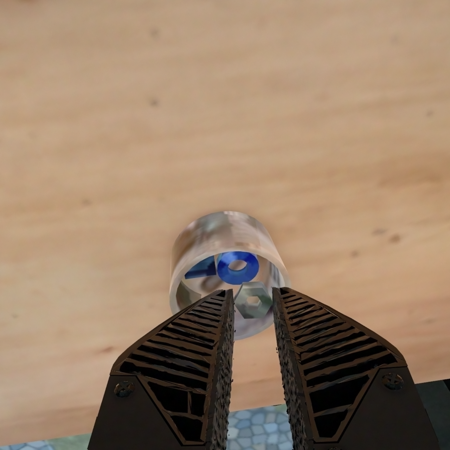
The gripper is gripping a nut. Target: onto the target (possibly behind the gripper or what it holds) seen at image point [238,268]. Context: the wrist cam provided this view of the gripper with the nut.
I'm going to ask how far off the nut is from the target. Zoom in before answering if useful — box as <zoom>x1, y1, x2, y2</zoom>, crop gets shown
<zoom>190, 230, 300, 340</zoom>
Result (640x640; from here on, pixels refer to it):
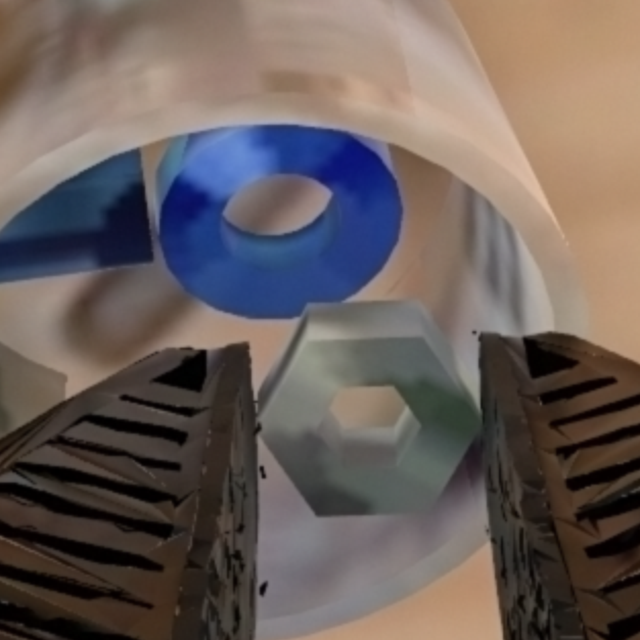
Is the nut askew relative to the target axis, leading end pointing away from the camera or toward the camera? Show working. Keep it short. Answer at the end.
Leading end at [367, 388]
10 mm back along its center line: [371, 469]
If it were straight, that would be at [390, 505]
The difference has a component of 33.9 px toward the camera
At about 13.32 px/mm, that's 33.9 / 13.32 = 2.5 mm
Its rear end leans asin(2.5 / 10) = 14° that way, so its leading end points away from the camera
=> away
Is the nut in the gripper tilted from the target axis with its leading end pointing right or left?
right
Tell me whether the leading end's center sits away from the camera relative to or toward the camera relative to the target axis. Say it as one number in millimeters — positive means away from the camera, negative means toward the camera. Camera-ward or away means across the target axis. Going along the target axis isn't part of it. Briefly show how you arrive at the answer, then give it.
Leading end at [367, 388], target at [280, 224]
Gap along the axis ≈ 17.2 mm
Pushed straight on, it lands at [332, 213]
Its miss has a component of 1.1 px toward the camera
Scale that way ≈ 12.34 px/mm
Offset = 1.1 / 12.34 = 0.1 mm
=> -0.1
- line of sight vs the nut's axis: 27°
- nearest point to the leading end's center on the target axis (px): [311, 399]
